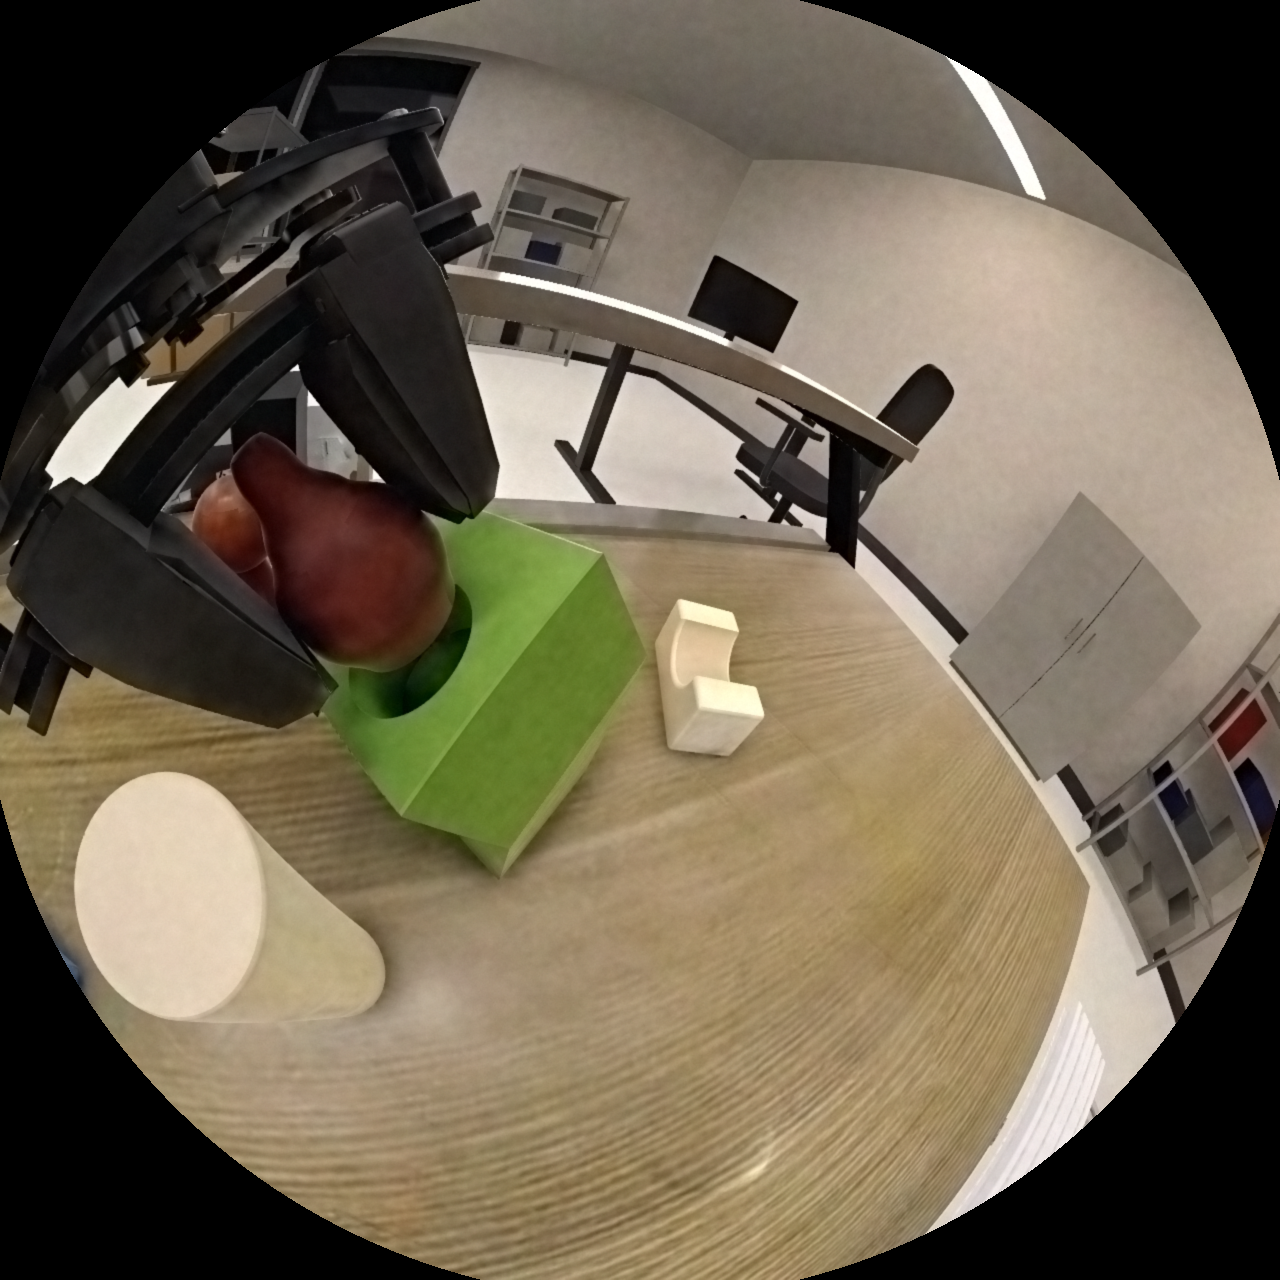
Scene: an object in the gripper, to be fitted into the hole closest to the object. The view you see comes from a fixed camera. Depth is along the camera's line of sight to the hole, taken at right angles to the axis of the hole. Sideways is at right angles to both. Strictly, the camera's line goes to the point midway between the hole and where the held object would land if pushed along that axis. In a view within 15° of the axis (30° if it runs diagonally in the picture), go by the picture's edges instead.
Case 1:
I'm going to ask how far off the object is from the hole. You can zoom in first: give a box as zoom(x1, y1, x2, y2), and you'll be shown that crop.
zoom(150, 400, 570, 820)
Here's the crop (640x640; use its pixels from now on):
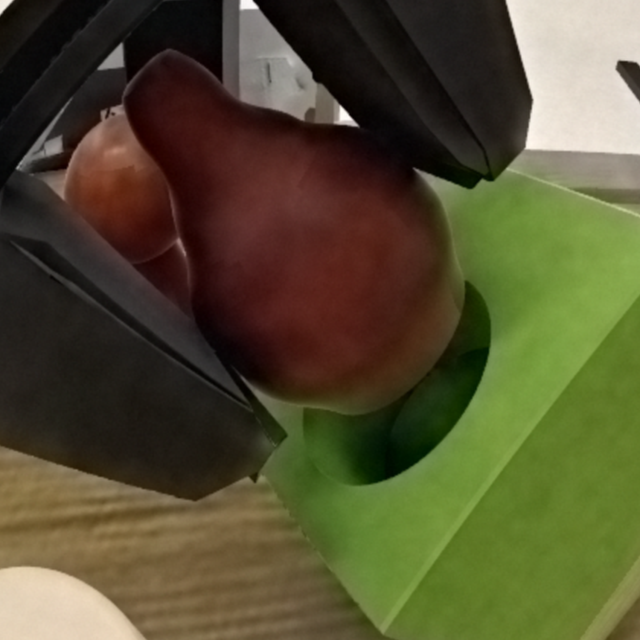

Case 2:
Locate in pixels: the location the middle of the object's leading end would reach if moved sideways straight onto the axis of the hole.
(364, 350)

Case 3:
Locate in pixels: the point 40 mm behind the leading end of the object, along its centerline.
(172, 106)

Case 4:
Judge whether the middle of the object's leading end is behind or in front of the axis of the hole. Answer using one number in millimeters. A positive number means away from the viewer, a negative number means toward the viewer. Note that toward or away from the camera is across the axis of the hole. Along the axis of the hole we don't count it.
-0.3

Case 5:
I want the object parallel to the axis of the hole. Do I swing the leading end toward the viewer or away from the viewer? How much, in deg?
Away, 1 degree

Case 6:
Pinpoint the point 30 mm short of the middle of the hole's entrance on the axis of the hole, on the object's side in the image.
(238, 229)

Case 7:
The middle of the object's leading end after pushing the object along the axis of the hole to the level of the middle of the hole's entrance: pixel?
(408, 350)

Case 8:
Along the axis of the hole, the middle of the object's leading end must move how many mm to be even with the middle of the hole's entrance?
5.4 mm

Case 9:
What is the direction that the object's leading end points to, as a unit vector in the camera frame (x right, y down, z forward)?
[0.24, 0.51, 0.83]

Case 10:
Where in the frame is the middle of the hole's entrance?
(388, 371)

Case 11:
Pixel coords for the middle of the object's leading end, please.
(385, 328)
